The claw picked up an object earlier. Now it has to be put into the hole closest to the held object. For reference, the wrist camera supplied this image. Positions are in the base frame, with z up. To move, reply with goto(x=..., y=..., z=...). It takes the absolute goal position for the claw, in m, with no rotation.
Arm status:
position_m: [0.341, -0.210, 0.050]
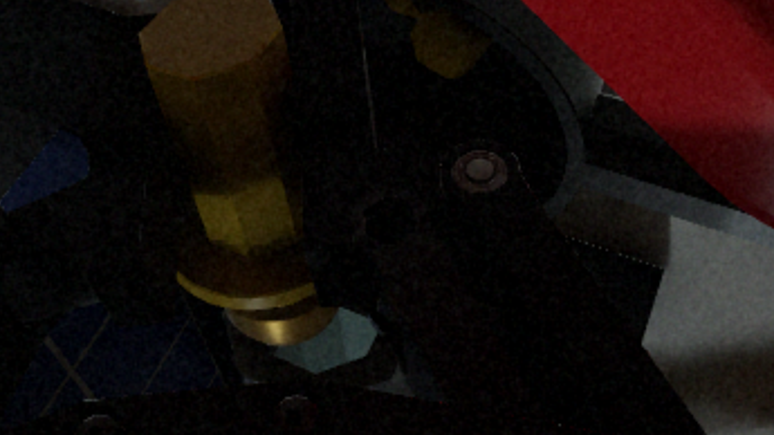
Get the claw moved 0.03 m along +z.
goto(x=0.341, y=-0.210, z=0.080)
